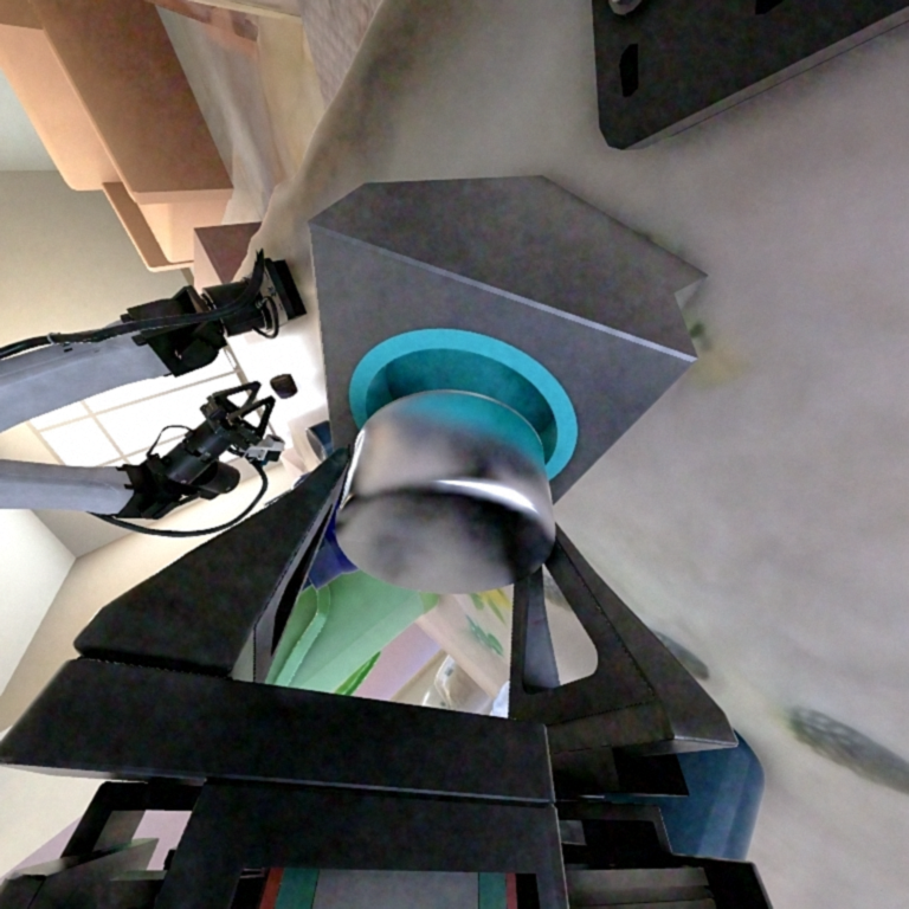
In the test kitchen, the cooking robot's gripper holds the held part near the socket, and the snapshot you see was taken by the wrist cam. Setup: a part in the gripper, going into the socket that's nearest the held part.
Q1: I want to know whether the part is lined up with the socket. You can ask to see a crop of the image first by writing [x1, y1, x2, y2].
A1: [200, 250, 600, 650]
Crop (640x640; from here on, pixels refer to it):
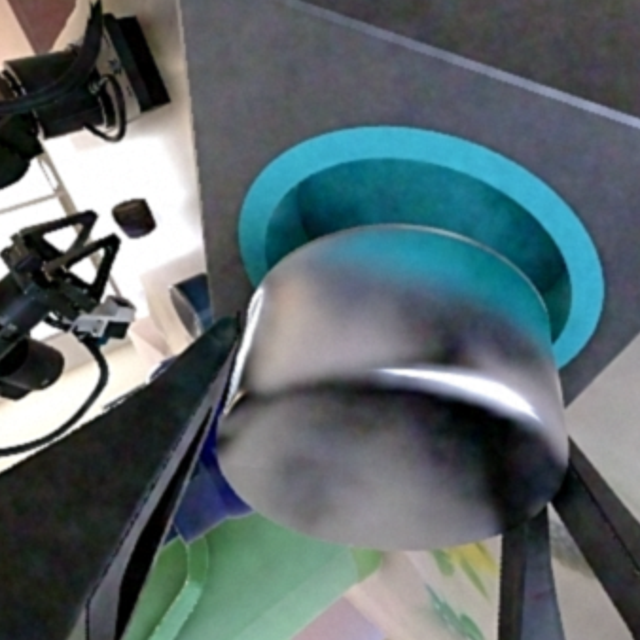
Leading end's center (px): [398, 344]
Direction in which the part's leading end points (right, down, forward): [0.03, -0.70, 0.71]
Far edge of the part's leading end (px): [376, 426]
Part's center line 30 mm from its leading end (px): [392, 452]
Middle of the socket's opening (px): [411, 293]
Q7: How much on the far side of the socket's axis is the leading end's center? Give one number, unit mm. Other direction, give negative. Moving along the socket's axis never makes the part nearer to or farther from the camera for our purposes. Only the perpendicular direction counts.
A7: 8
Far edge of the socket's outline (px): [387, 373]
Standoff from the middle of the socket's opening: 10 mm
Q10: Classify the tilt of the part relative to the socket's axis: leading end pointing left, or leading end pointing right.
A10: Left
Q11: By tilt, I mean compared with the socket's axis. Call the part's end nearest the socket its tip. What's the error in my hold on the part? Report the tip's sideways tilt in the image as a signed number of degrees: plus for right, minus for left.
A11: -10°
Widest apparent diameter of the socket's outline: 314 px
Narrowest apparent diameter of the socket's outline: 214 px
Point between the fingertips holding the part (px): [388, 383]
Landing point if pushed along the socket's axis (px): [407, 314]
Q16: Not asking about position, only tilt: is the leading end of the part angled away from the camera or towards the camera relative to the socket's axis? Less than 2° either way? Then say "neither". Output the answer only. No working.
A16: Away
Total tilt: 13°
